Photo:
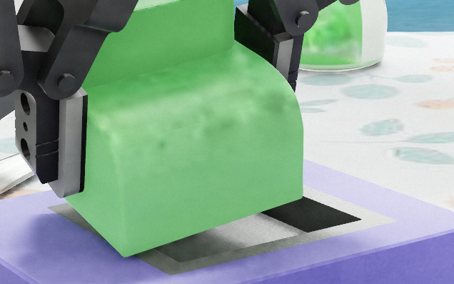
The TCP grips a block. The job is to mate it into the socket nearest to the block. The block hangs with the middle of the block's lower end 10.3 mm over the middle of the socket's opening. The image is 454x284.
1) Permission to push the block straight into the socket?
No. Tilt the block's upper end 14 degrees away from the camera, pivoting on its bottom. Move the block 15.8 mm right. Then push it straight in.
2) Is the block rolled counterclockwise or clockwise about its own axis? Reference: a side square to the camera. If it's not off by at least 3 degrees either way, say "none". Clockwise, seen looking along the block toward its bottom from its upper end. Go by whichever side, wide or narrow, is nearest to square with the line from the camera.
counterclockwise
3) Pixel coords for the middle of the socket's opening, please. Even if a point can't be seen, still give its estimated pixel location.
[217, 213]
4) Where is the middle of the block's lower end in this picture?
[164, 183]
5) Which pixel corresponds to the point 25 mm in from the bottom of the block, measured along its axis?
[162, 110]
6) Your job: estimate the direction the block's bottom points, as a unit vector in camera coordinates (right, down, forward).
[0.01, 0.88, 0.47]
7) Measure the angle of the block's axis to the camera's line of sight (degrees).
60
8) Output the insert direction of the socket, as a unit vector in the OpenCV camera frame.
[0.03, 0.97, 0.25]
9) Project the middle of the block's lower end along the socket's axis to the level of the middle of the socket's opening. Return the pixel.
[166, 215]
